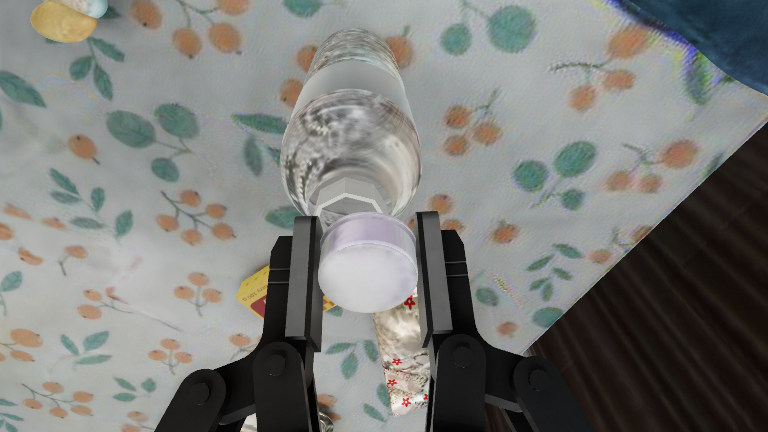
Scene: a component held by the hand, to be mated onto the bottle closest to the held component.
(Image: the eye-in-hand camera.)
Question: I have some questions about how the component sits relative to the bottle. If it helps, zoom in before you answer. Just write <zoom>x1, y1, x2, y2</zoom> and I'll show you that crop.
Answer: <zoom>260, 140, 470, 350</zoom>
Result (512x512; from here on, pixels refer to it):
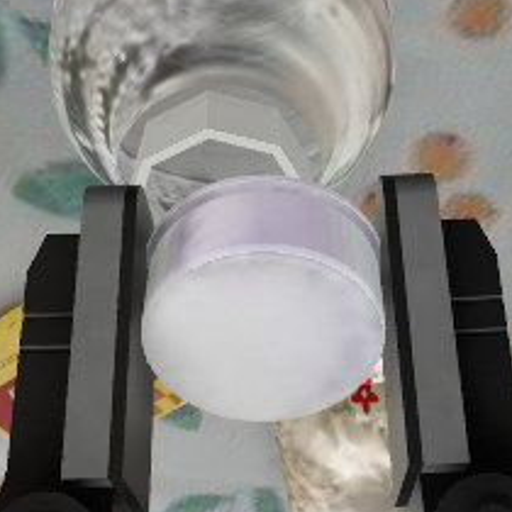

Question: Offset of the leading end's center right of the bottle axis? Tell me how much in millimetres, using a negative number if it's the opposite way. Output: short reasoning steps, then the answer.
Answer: Leading end at (264, 269), bottle at (219, 211)
Gap along the axis ≈ 8.6 mm
Pushed straight on, it lands at (263, 231)
Its miss has a component of 43.8 px right
Scale that way ≈ 7.29 px/mm
Offset = 43.8 / 7.29 = 6.0 mm
Final answer: 6.0

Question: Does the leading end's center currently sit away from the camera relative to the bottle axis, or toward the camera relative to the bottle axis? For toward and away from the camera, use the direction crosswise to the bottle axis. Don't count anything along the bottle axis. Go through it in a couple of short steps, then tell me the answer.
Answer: Leading end at (264, 269), bottle at (219, 211)
Gap along the axis ≈ 8.6 mm
Pushed straight on, it lands at (263, 231)
Its miss has a component of 20.5 px away from the camera
Scale that way ≈ 6.02 px/mm
Offset = 20.5 / 6.02 = 3.4 mm
Final answer: away

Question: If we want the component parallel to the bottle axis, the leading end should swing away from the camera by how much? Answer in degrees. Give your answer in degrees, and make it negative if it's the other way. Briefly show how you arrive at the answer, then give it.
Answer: If it were straight, the component would be seen about 37° from end-on
It's seen about 42° from end-on
Its back end leans 42 - 37 = 5° away from the camera, so its leading end points toward the camera
Final answer: 5

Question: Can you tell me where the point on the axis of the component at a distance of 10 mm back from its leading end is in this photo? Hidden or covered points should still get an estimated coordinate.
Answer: (264, 322)

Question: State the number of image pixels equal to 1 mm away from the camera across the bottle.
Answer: 6.1
